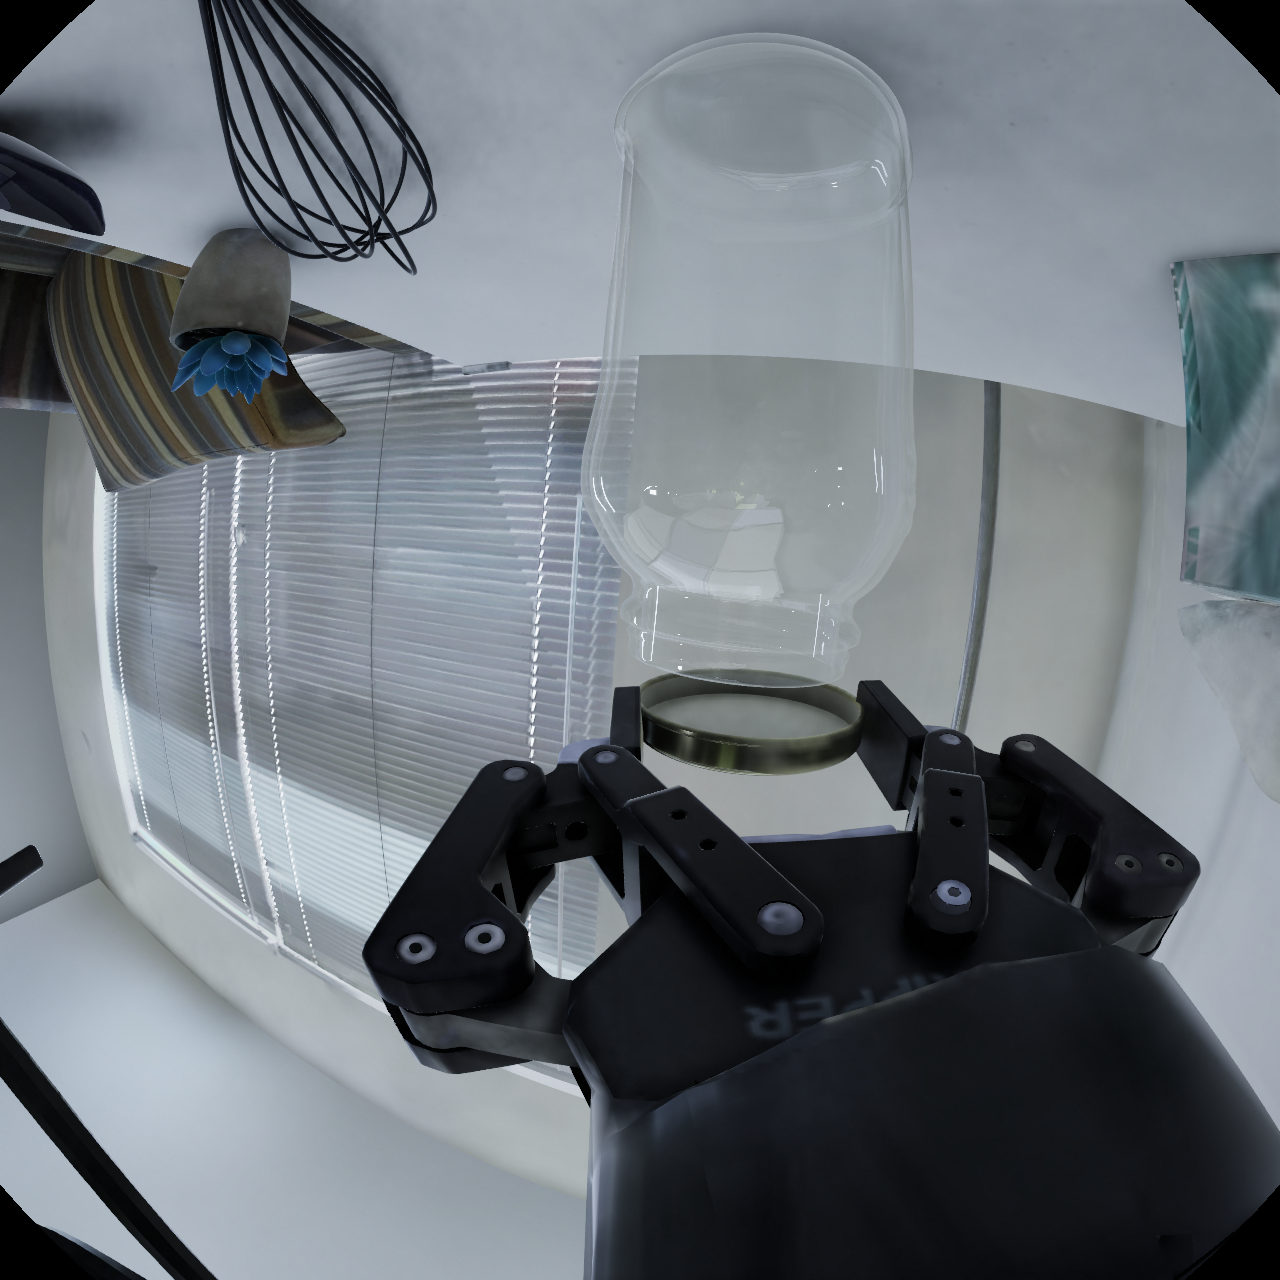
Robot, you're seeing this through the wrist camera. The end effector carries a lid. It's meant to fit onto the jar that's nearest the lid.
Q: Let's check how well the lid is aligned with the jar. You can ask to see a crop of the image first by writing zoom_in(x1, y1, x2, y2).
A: zoom_in(550, 470, 1000, 920)
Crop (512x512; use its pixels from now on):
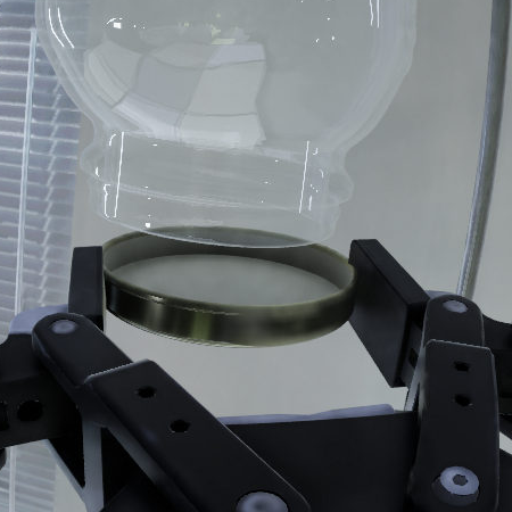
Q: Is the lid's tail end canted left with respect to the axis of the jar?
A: no
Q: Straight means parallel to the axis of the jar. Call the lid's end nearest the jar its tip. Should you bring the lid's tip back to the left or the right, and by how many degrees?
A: The right, 2.6°
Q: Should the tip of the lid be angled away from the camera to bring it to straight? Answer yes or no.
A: yes
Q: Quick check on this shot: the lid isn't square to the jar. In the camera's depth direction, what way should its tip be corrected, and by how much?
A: Away from the camera, 2.0°
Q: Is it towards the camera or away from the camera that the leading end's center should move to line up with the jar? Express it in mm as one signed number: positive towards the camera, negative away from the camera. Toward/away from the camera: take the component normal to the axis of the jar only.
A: 10.0
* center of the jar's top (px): [211, 215]
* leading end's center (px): [227, 258]
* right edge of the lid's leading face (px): [357, 267]
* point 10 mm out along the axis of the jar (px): [207, 257]
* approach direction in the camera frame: [0.08, -0.98, -0.18]
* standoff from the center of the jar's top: 12.3 mm
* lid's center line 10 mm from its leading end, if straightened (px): [222, 295]
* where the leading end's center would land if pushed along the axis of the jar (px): [233, 210]
